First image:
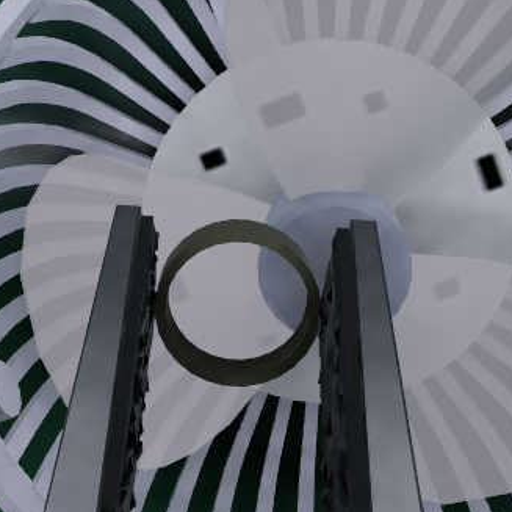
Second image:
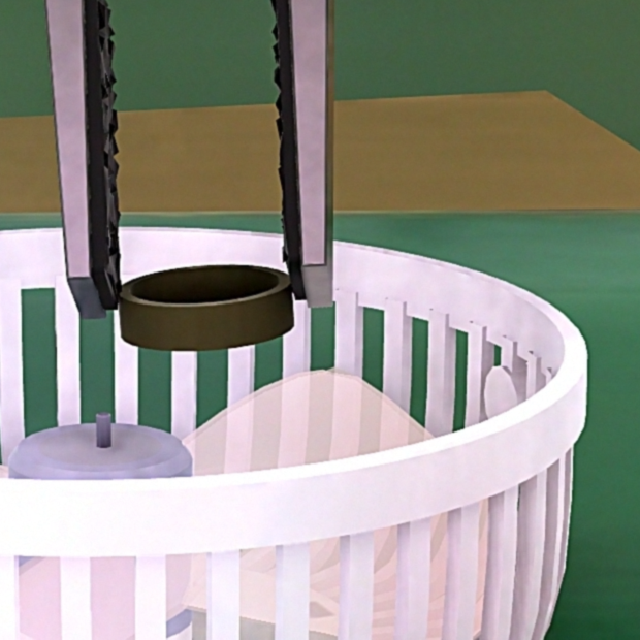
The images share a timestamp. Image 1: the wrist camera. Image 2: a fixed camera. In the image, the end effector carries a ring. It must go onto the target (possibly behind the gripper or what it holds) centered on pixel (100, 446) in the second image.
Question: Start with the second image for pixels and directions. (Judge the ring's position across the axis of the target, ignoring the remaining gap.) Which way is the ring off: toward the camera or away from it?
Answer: Toward the camera, 2.0 mm.

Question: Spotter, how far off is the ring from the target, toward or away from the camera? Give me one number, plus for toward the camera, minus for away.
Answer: +2.0 mm

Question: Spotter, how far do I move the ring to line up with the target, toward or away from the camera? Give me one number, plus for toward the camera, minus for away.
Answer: -2.0 mm

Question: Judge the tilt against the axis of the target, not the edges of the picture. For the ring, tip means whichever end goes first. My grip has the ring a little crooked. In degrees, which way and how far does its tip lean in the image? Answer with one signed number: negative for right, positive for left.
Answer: -3.7°

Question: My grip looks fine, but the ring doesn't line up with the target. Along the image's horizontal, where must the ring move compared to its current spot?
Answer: To the left of it.

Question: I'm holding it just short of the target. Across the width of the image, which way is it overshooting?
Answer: To the right.
